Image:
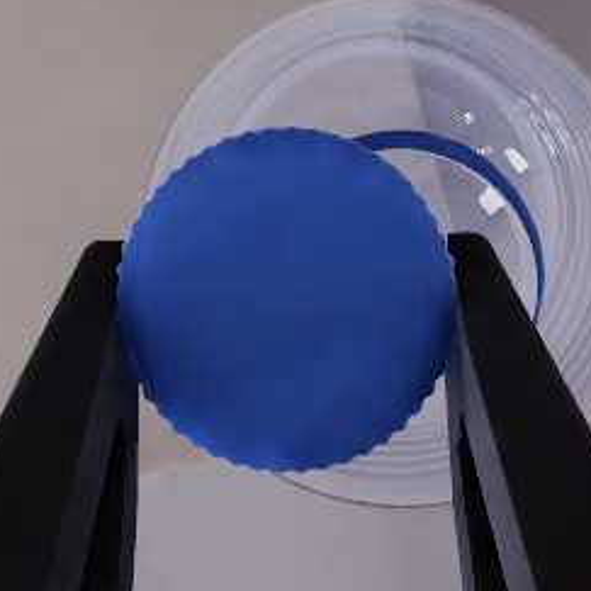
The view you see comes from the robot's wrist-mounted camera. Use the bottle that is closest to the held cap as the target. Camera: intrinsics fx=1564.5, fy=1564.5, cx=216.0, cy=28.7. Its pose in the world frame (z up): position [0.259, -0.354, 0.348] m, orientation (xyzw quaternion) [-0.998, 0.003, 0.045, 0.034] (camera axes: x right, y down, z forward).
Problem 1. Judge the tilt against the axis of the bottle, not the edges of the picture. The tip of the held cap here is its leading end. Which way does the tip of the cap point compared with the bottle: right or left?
Left
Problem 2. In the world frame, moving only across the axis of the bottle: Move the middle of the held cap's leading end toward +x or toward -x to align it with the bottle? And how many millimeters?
+x, 10.8 mm
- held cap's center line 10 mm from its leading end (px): [285, 297]
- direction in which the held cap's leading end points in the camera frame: [0.06, 0.12, 0.99]
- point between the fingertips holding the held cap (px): [287, 273]
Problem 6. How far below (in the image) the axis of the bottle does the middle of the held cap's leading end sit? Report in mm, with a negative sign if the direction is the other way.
-0.2
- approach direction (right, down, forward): [0.09, 0.07, 0.99]
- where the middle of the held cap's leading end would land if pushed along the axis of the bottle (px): [293, 279]
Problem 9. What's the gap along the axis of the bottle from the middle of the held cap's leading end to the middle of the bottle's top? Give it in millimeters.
Can't tell exactly when looking along the axis: about 0 to 15 mm. A look from the side would help.
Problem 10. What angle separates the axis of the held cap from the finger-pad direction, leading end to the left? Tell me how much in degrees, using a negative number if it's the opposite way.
0
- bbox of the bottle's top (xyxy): [275, 152, 535, 413]
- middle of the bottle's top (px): [404, 282]
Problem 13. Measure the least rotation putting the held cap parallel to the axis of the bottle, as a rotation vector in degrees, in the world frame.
[3, -2, 0]
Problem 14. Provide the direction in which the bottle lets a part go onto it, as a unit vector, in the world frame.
[0.00, 0.00, -1.00]
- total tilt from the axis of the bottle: 3°
